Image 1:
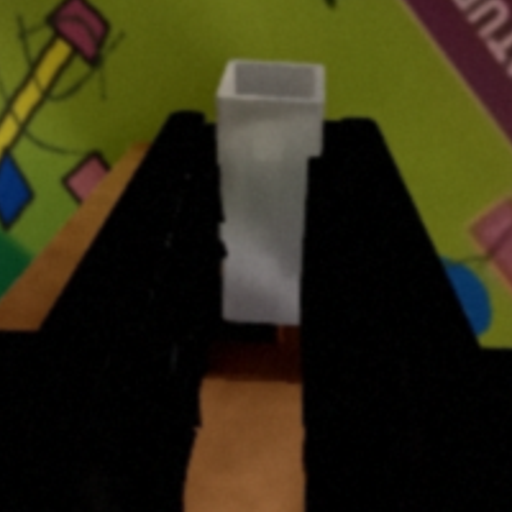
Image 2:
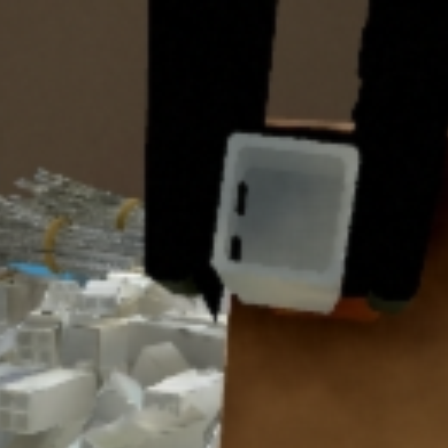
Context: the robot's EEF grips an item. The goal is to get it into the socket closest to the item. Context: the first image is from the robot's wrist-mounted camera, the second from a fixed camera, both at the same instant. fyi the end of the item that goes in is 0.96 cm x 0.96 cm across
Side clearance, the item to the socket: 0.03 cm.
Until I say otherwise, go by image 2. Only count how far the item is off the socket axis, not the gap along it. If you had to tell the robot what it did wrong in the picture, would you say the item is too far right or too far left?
I'd say it's too far left.

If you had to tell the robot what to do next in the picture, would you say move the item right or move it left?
I'd say move it right.

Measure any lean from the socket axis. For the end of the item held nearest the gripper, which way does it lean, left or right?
right

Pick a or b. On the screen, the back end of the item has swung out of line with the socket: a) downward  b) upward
b

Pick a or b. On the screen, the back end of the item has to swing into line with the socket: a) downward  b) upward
a

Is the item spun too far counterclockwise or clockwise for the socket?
Clockwise

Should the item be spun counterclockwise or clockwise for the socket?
Counterclockwise
